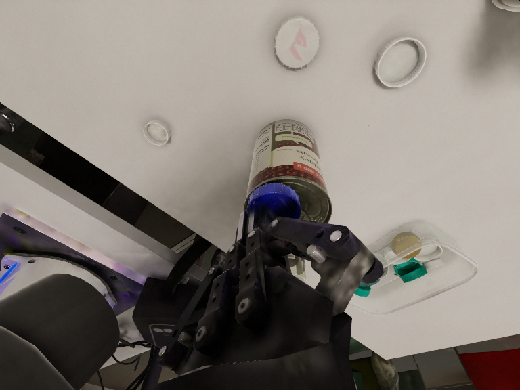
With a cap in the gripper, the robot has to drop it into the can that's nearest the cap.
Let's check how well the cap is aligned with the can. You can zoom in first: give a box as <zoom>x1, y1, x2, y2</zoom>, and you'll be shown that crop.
<zoom>170, 70, 410, 310</zoom>
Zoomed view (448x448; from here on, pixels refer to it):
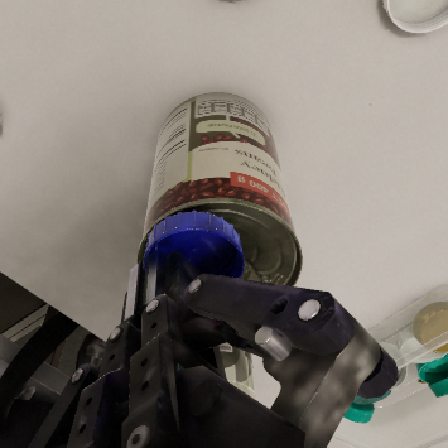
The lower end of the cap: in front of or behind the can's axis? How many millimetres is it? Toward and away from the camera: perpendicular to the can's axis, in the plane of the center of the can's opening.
22.7 mm in front
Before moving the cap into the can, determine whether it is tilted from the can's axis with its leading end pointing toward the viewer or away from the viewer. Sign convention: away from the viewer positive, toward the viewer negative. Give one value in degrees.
-2
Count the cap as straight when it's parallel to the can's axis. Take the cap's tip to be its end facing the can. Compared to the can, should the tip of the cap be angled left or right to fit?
Right.
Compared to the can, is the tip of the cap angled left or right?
Left.
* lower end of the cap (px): [193, 246]
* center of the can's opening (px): [218, 267]
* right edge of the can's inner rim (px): [300, 268]
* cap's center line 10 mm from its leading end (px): [193, 263]
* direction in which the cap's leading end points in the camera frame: [0.03, -0.66, 0.75]
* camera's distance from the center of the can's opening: 21.9 cm
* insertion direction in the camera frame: [0.06, -0.64, 0.76]
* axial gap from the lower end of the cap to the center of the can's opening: 11.1 mm
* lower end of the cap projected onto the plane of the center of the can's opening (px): [193, 229]
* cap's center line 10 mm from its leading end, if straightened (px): [192, 263]
